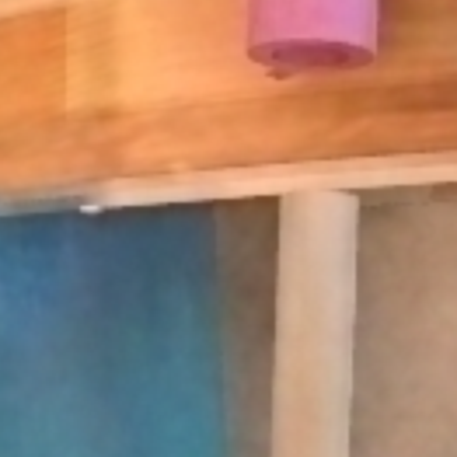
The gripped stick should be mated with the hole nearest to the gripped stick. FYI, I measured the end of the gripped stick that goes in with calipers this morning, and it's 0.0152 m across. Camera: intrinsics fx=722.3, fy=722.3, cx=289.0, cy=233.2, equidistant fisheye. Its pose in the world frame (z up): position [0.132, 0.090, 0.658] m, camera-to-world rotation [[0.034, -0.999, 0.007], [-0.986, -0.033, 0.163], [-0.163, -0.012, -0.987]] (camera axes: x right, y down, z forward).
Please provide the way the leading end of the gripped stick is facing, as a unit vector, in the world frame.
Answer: [1.00, 0.00, -0.08]
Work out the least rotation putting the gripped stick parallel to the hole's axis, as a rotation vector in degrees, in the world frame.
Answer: [0, -5, 0]
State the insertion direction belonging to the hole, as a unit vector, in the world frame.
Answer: [1.00, 0.00, 0.00]
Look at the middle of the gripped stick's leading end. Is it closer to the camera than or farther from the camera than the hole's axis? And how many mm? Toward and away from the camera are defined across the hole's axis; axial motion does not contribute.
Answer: Unclear from this view: somewhere between 4.0 mm closer and 9.0 mm farther. I'd look again from closer, or from another side.
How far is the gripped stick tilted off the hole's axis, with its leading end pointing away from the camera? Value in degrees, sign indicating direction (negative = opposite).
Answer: +4
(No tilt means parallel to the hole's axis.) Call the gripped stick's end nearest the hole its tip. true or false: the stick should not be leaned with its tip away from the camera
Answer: true
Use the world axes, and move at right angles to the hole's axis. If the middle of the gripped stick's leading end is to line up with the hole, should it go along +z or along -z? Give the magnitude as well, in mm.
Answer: Unclear from this view: probably between 4.0 mm -z and 7.0 mm +z. I'd look again from closer, or from another side.
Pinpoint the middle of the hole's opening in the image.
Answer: (310,56)
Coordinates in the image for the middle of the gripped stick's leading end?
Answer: (319,195)
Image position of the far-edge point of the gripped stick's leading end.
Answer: (318,200)
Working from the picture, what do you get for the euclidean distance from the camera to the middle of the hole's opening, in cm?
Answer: 14.5 cm
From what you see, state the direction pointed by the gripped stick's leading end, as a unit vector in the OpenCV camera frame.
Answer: [0.04, -1.00, 0.08]
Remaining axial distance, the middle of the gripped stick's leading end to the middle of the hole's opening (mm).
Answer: 27.6 mm
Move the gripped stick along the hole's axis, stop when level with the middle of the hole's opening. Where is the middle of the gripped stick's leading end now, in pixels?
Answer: (323,57)
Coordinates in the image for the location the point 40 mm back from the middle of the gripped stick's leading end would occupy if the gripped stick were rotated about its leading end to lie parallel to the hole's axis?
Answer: (312,397)
